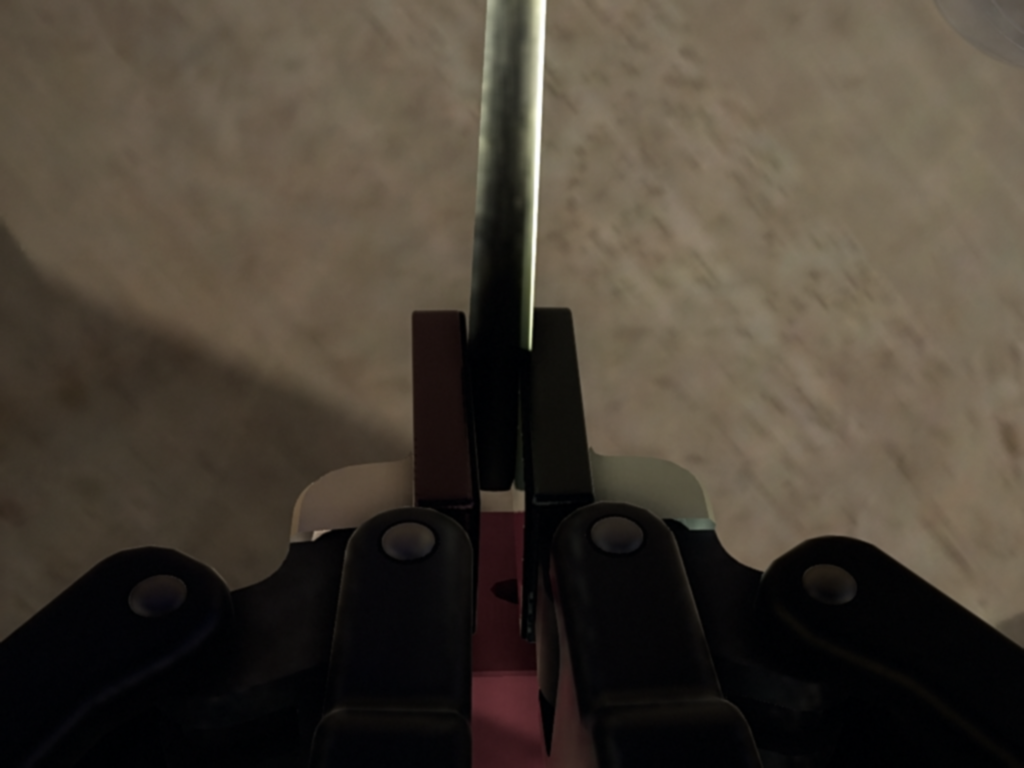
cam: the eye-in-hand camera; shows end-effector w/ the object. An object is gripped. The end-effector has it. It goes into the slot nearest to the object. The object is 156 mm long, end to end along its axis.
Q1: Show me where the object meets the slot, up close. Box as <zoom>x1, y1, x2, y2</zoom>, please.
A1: <zoom>260, 260, 730, 730</zoom>
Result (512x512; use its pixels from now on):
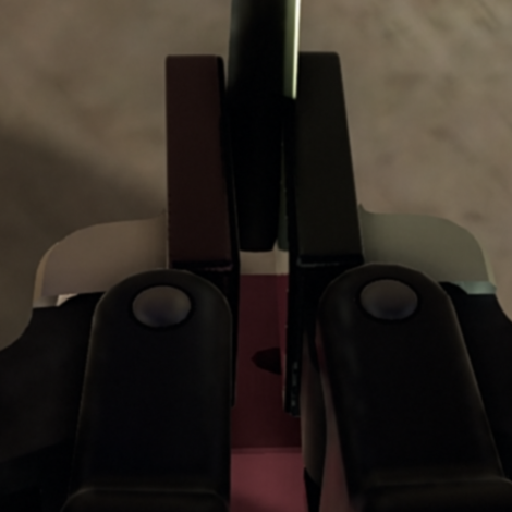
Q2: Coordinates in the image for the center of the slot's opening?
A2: x=299, y=362
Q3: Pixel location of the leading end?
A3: x=253, y=249
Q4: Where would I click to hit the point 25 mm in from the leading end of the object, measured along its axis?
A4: x=262, y=63
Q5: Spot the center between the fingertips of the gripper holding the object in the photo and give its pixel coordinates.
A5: x=254, y=120
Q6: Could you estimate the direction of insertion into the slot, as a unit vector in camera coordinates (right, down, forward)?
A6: [-0.05, 0.88, 0.48]
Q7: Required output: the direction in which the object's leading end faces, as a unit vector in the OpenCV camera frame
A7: [-0.05, 0.82, 0.57]
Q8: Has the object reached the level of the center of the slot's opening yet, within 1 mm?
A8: No
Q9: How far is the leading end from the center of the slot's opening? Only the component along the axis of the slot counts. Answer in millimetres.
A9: 18.1 mm
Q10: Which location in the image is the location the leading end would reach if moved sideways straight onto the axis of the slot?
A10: x=308, y=240
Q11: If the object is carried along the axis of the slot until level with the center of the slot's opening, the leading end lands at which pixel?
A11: x=248, y=373
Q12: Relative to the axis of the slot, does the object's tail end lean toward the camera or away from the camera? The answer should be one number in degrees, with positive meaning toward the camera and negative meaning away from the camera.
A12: 6
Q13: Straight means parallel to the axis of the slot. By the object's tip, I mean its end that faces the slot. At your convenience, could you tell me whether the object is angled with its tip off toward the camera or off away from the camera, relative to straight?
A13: Away
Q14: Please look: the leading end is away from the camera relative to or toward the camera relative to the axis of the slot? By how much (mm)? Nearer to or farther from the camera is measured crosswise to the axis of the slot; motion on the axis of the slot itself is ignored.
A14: Toward, 2.6 mm
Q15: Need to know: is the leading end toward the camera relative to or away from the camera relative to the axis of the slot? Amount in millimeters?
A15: Toward, 2.6 mm
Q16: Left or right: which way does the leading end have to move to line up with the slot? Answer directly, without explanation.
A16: Right
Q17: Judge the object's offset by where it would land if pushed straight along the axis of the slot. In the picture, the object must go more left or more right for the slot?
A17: More right
